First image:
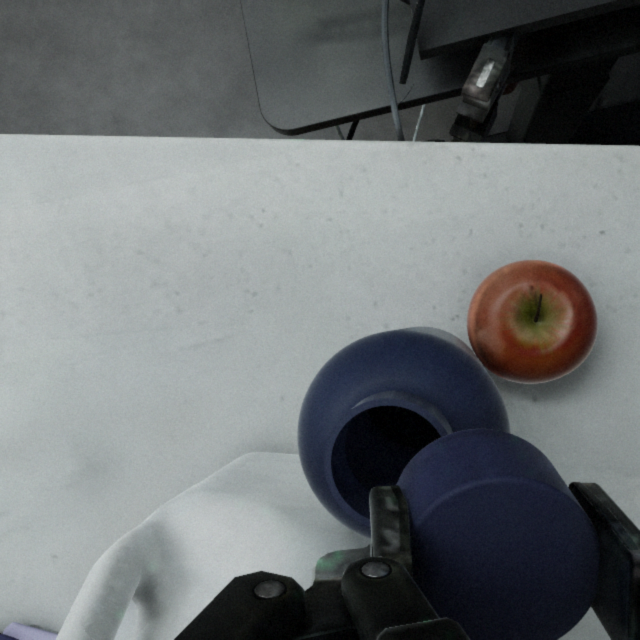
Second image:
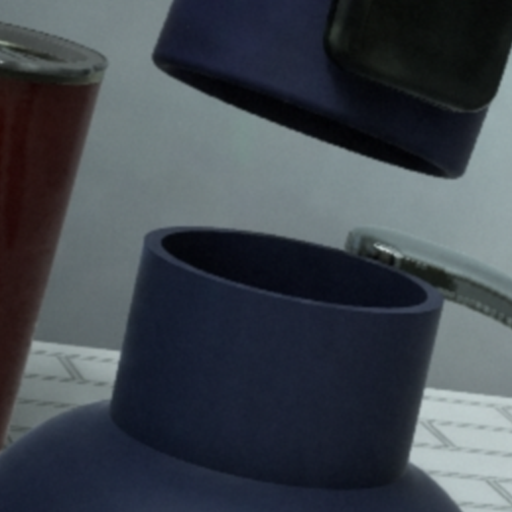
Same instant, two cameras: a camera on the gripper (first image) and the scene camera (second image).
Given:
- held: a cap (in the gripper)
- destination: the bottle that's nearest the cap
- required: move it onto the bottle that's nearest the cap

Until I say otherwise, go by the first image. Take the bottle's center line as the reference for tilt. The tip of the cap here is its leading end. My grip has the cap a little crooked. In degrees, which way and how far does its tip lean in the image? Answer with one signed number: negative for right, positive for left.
8.3°
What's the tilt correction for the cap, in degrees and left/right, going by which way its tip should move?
8.3° right
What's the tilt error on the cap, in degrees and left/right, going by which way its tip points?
8.3° left
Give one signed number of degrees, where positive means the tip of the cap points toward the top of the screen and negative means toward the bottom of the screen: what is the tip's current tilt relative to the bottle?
12.8
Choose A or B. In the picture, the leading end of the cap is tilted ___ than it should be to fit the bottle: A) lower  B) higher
B
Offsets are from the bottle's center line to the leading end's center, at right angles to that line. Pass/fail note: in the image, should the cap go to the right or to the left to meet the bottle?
To the left
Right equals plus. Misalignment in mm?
23 mm
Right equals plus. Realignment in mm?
-23 mm
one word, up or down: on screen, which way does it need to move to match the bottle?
up
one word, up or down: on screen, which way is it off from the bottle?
down
